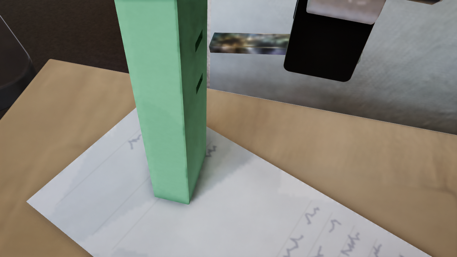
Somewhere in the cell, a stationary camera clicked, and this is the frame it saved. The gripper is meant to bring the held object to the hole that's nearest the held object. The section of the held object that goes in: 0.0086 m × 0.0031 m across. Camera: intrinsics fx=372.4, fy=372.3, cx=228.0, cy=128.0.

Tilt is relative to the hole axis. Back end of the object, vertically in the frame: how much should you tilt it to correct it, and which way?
8°, down

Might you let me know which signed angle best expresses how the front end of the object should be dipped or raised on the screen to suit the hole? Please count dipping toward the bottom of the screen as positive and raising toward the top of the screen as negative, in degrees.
-8°

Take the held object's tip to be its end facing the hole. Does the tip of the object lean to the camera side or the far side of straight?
It leans to the far side, by 7°.

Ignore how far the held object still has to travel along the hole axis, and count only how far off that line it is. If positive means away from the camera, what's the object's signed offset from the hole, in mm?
+5.7 mm

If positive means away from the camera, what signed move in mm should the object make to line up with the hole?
-5.7 mm

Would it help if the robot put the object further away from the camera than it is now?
No
